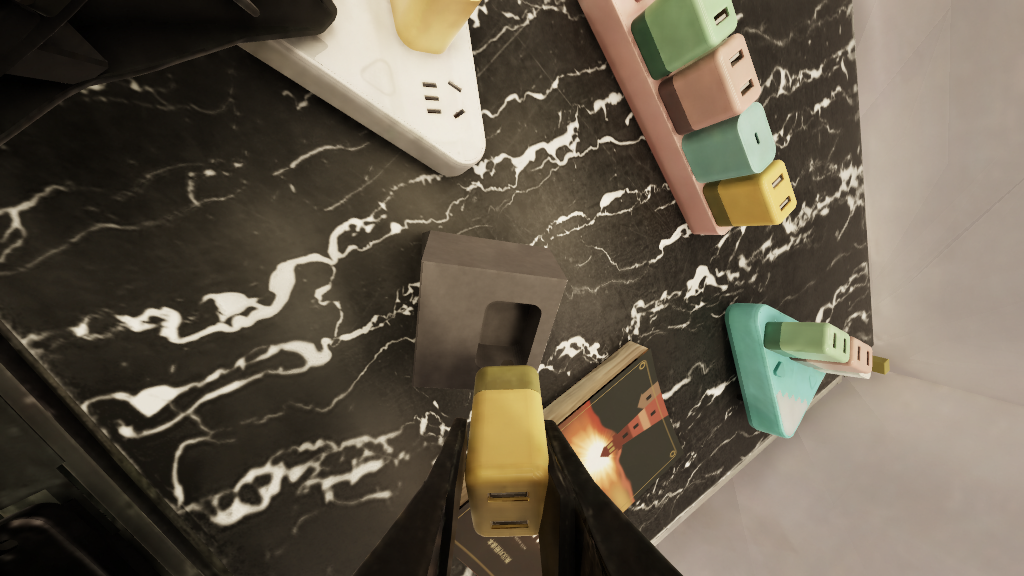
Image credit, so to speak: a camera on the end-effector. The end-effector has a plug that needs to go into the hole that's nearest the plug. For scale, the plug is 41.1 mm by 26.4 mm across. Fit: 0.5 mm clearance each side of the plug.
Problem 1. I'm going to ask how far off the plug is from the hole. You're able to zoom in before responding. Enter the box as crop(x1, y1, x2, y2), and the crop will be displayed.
crop(340, 196, 720, 576)
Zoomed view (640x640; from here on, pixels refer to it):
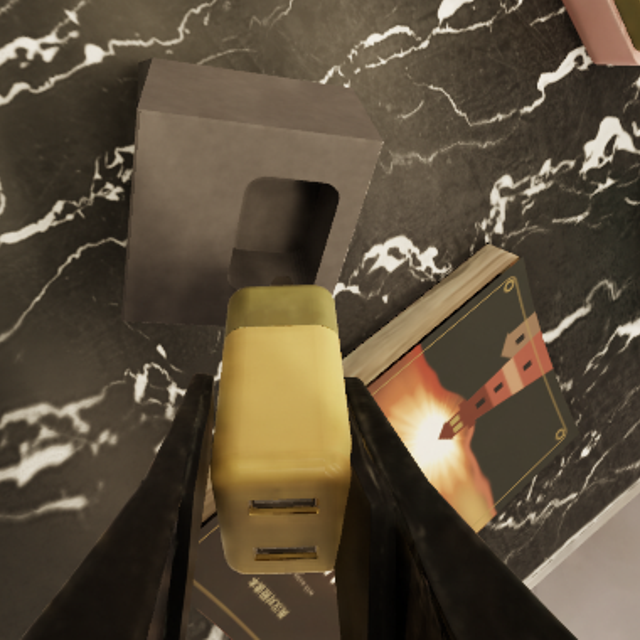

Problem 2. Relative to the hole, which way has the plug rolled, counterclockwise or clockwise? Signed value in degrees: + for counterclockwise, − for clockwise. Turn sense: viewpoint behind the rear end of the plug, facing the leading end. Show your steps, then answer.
Across its leading end, its midline runs from [273, 294] to [291, 293]
Matched to the hole, that would run from [273, 292] to [291, 295]
So it's rolled about 13° counterclockwise
=> 13

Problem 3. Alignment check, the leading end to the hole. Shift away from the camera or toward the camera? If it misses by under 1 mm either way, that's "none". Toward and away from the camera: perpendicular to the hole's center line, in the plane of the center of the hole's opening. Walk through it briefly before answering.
Leading end at [282, 293], hole at [281, 239]
Gap along the axis ≈ 8.4 mm
Pushed straight in, it lands at [279, 274]
Its miss has a component of 33.5 px away from the camera
Scale that way ≈ 2.55 px/mm
Offset = 33.5 / 2.55 = 13.1 mm
=> toward

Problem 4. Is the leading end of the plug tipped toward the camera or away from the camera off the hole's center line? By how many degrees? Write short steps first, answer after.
If it were straight, the plug would be seen about 45° from end-on
It's seen about 45° from end-on
Its rear end leans 45 - 45 = 0°
=> 0°

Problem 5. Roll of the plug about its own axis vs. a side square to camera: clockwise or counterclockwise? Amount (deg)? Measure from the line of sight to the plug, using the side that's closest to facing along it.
1° counterclockwise

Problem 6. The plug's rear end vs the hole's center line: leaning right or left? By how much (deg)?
6° left

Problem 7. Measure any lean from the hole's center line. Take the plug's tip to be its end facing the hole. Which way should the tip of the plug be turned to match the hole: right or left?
Left

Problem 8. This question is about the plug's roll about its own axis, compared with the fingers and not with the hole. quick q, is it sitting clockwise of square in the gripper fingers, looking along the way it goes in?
no

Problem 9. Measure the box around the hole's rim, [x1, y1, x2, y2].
[225, 174, 343, 295]

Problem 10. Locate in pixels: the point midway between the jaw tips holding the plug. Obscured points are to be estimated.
[285, 367]

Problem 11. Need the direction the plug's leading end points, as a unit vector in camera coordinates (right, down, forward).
[-0.02, -0.51, 0.86]

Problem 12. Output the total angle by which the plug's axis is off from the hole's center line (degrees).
6
